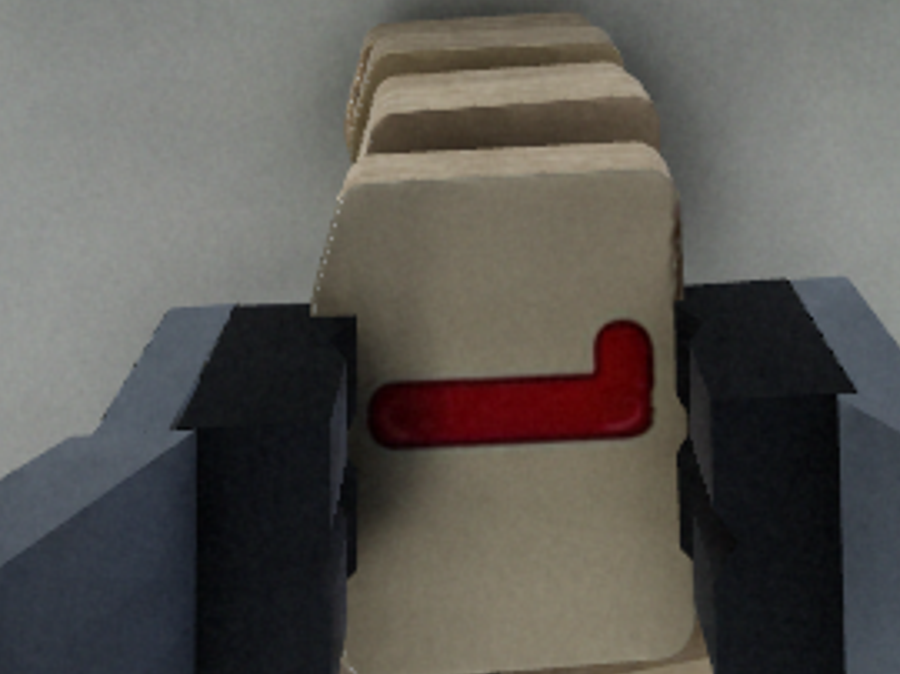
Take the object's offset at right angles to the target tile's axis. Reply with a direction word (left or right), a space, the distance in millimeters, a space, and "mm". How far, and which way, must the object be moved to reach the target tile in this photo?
right 2 mm
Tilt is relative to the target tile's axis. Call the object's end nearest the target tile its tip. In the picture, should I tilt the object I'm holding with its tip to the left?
Yes
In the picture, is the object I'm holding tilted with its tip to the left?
No
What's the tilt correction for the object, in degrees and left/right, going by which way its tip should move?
4° left
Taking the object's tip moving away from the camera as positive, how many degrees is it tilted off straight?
5°
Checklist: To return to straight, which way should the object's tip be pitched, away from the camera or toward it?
The tip should be pitched 5° toward the camera.
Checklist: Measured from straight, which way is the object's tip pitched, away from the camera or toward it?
The tip is pitched 5° away from the camera.
